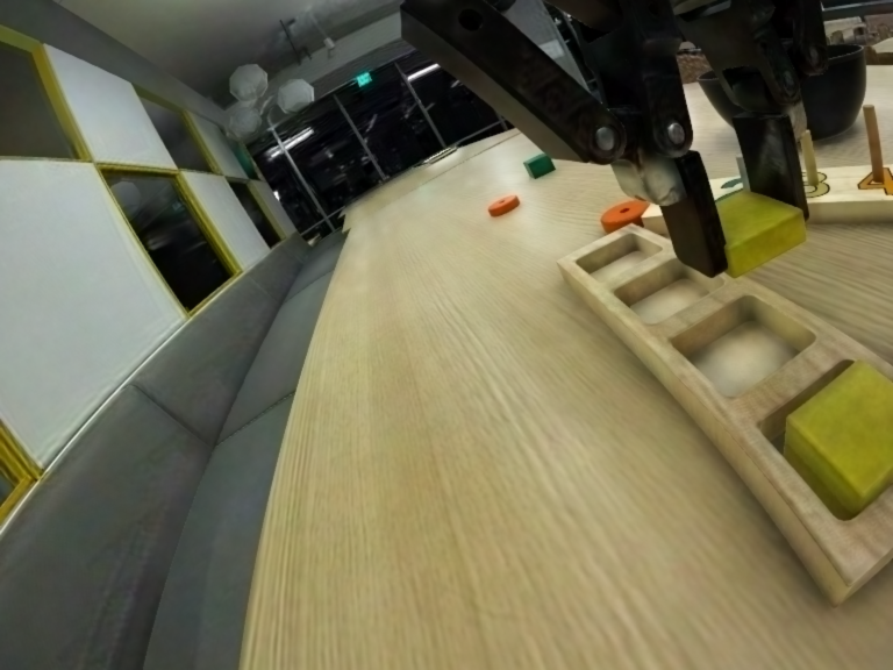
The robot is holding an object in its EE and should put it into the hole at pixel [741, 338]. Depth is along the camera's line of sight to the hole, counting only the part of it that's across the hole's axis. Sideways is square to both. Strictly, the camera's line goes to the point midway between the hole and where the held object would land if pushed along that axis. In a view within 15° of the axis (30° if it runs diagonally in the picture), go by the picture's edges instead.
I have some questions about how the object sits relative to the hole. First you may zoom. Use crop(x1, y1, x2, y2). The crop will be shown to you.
crop(563, 200, 893, 530)
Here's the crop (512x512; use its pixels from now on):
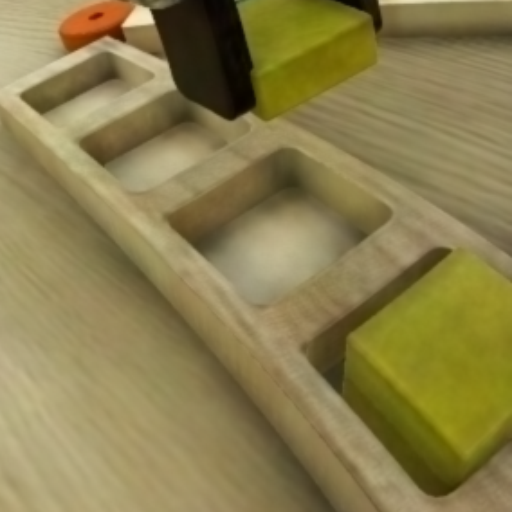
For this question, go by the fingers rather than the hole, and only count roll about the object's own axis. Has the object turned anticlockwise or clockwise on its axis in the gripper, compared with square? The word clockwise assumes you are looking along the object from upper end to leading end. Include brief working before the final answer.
Across its leading end, its midline runs from (224, 97) to (334, 41)
Square in the fingers, that would run from (229, 100) to (329, 39)
So it's rolled about 7° clockwise
Answer: clockwise
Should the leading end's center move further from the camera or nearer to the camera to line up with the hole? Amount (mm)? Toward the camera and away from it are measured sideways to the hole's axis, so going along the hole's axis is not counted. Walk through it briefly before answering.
Leading end at (282, 68), hole at (277, 215)
Gap along the axis ≈ 25.3 mm
Pushed straight in, it lands at (297, 168)
Its miss has a component of 43.9 px further from the camera
Scale that way ≈ 2.74 px/mm
Offset = 43.9 / 2.74 = 16.0 mm
Answer: nearer, 16.0 mm
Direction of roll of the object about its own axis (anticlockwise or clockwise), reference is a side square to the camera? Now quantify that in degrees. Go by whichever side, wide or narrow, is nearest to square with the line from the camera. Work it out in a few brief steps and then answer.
Across its leading end, its midline runs from (224, 97) to (334, 41)
Square to the camera, that would run from (214, 80) to (350, 56)
So it's rolled about 31° anticlockwise
Answer: anticlockwise, 31°
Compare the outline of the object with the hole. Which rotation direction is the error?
Clockwise
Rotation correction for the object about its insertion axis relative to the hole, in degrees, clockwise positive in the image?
-6
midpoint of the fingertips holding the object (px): (284, 67)
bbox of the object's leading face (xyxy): [190, 23, 381, 125]
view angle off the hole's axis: 52°
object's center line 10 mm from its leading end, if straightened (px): (273, 24)
